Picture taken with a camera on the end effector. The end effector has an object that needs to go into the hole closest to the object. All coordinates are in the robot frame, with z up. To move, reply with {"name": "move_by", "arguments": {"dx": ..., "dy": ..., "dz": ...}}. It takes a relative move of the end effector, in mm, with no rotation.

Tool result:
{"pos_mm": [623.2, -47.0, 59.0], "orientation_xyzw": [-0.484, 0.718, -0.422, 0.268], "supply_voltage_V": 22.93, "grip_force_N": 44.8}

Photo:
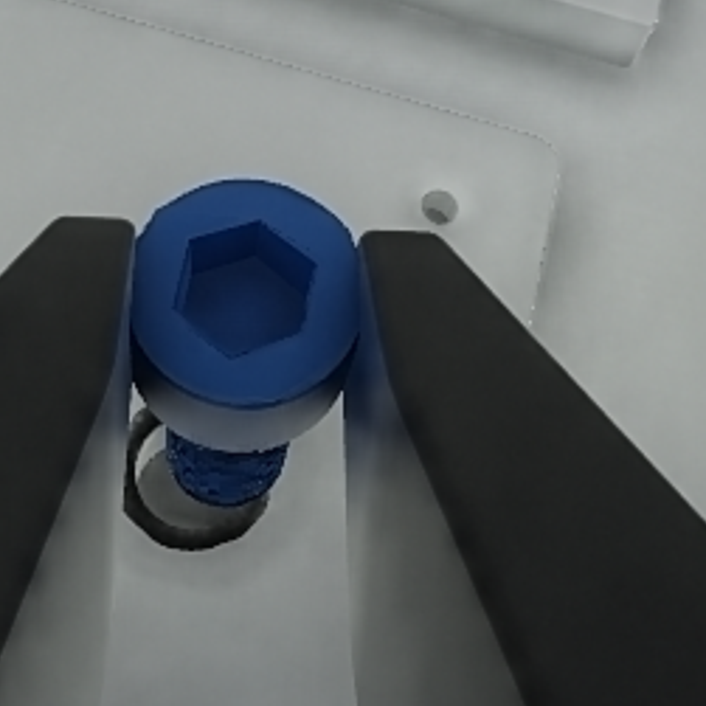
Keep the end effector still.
{"name": "move_by", "arguments": {"dx": 0.0, "dy": 0.0, "dz": 0.0}}
